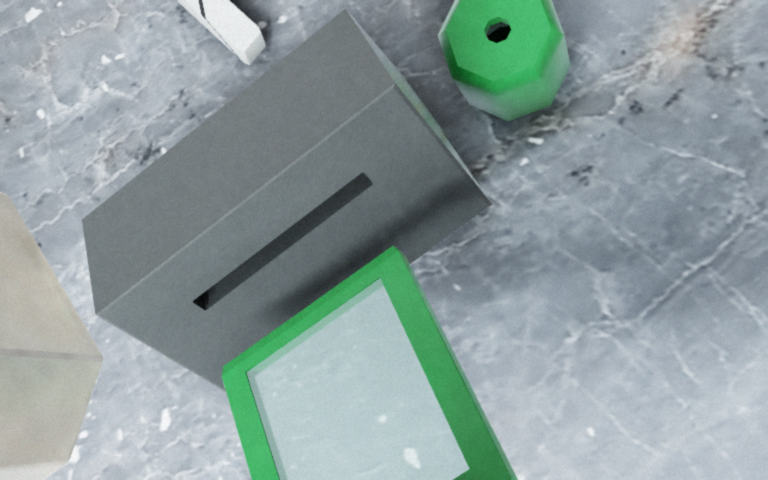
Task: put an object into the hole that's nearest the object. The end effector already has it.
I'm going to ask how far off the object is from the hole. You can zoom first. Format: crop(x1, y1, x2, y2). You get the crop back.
crop(40, 50, 470, 480)
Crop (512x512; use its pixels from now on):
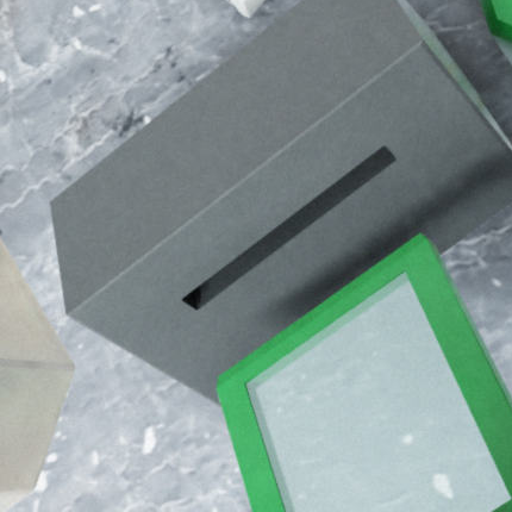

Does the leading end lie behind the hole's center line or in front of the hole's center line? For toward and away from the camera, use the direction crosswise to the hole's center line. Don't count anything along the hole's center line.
behind

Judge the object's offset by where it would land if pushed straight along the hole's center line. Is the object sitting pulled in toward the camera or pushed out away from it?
Pushed out away from the camera, 4.2 mm.
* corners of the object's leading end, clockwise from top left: (215, 375), (419, 230), (427, 237), (225, 380)
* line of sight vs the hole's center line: 43.3°
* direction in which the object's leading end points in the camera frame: [-0.35, -0.72, 0.60]

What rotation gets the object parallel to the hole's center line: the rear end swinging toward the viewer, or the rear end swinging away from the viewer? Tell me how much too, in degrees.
toward, 7.3°
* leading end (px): (319, 308)
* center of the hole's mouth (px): (288, 230)
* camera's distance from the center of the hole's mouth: 22.0 cm

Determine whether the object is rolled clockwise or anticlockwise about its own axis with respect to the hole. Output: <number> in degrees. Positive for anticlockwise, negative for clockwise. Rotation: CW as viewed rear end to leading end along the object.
+1.9
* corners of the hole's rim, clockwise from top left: (180, 299), (384, 145), (397, 159), (196, 310)
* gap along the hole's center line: 20.2 mm
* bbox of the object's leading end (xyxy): [215, 230, 427, 380]
